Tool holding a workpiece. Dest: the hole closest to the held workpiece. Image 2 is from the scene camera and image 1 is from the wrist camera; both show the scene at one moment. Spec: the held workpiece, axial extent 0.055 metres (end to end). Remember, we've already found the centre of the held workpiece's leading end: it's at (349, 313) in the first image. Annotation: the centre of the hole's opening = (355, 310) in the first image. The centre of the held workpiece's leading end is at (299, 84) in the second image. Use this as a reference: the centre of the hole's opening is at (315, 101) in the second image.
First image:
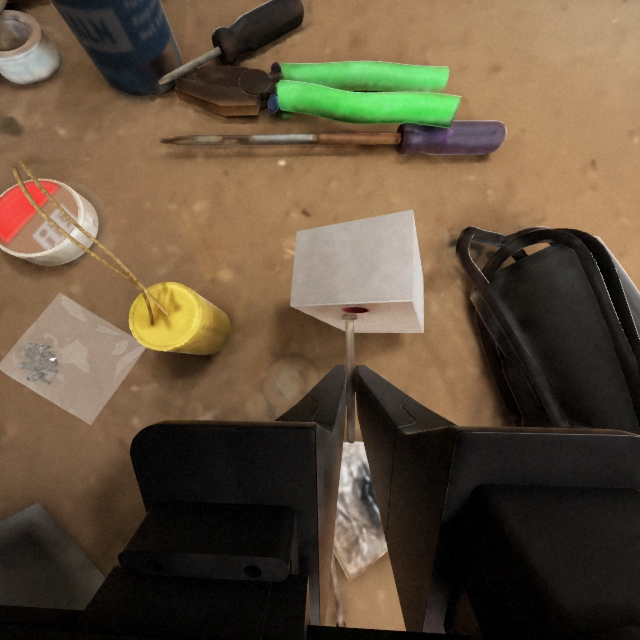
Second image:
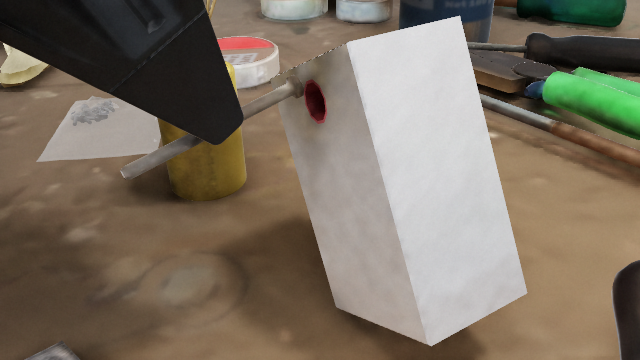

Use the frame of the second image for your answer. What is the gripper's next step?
Swing the workpiece's back end 11° up in the image, pivoting on its leading end. Move the workpiece 6.0 mm down in the image. Then guide it straight in.
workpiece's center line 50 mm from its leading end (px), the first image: (351, 429)
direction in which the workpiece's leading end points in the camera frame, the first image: [-0.01, -1.00, 0.00]
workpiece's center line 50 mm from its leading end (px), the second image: (141, 165)
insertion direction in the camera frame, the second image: [0.85, -0.30, 0.43]
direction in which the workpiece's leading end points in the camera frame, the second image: [0.79, -0.48, 0.39]
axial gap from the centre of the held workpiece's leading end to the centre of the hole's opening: 3.0 mm
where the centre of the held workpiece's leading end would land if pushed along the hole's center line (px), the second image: (308, 82)
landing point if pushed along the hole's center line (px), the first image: (349, 307)
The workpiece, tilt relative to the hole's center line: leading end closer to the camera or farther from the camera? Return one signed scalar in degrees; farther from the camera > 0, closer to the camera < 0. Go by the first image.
-11
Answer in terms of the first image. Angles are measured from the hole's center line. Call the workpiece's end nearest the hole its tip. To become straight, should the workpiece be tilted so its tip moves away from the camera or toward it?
It should be tilted so its tip moves away from the camera.
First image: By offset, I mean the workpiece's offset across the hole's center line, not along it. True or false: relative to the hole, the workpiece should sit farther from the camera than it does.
True
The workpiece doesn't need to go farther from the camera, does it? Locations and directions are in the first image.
Yes, it does.
